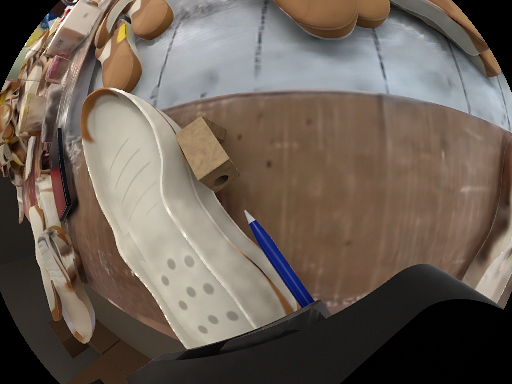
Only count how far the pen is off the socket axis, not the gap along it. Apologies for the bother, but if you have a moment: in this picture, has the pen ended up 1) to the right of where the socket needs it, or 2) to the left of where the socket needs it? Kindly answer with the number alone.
1
